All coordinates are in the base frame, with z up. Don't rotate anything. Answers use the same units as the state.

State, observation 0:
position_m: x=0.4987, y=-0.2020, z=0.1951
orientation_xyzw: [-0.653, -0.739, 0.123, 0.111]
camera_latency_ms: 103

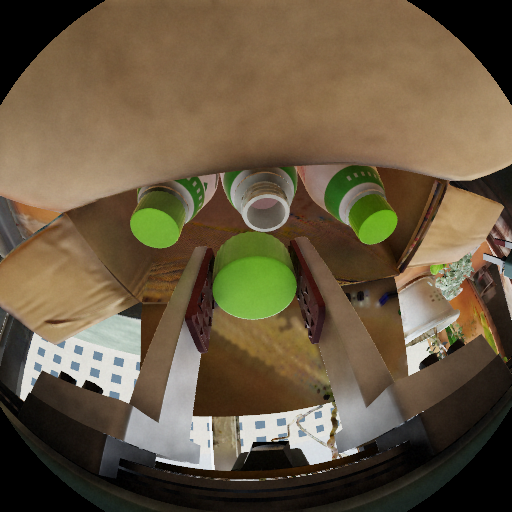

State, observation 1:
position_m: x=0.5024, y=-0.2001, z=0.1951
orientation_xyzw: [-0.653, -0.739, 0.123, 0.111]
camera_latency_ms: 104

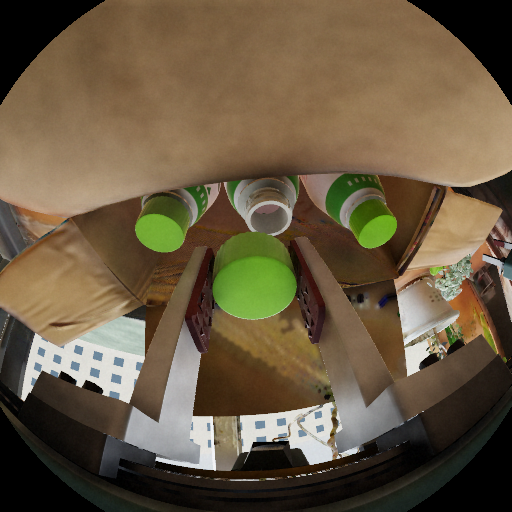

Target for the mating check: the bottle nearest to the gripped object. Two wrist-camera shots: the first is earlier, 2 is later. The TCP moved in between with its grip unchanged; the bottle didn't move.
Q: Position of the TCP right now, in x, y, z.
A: x=0.5024, y=-0.2001, z=0.1951
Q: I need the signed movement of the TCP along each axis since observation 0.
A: x=0.0037, y=0.0019, z=0.0000
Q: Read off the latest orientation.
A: [-0.653, -0.739, 0.123, 0.111]
